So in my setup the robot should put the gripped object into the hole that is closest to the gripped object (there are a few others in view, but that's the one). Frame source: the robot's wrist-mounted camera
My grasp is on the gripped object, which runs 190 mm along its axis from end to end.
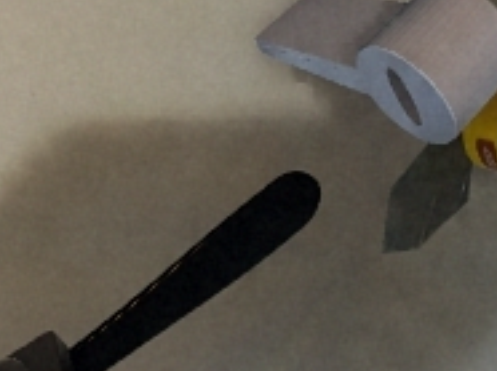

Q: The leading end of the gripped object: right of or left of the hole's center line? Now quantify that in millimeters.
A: 0.5 mm left
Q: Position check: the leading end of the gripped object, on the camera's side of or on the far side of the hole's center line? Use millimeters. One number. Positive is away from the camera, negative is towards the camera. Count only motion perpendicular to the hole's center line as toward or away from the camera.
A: 3.4
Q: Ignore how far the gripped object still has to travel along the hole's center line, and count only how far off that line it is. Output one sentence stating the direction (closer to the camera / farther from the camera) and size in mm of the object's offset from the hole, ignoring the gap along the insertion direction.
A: The object is 3.4 mm farther from the camera.
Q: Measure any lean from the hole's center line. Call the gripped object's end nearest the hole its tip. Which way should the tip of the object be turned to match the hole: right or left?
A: Left
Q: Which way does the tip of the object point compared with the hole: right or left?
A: Right
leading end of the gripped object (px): (316, 181)
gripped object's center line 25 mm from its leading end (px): (246, 238)
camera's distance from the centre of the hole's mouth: 22.4 cm
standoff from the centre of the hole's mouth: 34.8 mm
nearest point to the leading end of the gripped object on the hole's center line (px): (320, 180)
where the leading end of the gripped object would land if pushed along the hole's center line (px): (399, 99)
